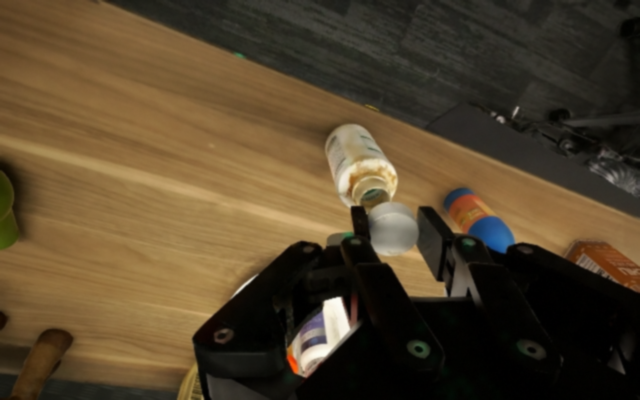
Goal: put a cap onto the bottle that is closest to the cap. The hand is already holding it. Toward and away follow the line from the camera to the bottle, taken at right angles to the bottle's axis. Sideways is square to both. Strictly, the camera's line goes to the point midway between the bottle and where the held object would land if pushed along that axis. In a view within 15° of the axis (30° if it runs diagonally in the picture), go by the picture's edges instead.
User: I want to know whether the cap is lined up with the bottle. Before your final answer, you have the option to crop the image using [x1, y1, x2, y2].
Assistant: [330, 130, 460, 260]
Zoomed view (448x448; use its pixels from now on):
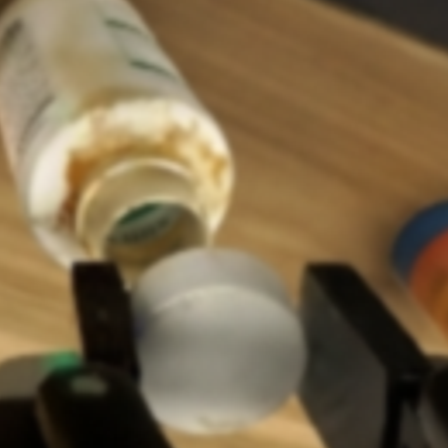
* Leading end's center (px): (203, 322)
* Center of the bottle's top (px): (155, 247)
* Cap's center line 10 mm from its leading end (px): (215, 360)
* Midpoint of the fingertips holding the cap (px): (202, 319)
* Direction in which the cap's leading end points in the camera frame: [0.01, -0.49, 0.87]
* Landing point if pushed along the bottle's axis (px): (151, 214)
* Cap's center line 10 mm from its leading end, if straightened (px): (222, 361)
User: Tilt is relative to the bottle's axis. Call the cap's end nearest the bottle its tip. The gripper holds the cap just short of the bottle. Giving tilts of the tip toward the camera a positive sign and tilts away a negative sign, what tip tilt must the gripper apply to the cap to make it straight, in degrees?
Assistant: +4.4°
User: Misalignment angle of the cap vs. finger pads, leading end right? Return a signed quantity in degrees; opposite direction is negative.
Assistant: -0.9
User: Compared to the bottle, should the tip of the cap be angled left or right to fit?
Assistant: Left.
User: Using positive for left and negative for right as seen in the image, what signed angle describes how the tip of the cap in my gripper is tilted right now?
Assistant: -4.4°
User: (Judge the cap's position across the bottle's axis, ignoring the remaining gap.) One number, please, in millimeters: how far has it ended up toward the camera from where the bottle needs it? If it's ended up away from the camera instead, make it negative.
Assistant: +6.9 mm
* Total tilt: 6.2°
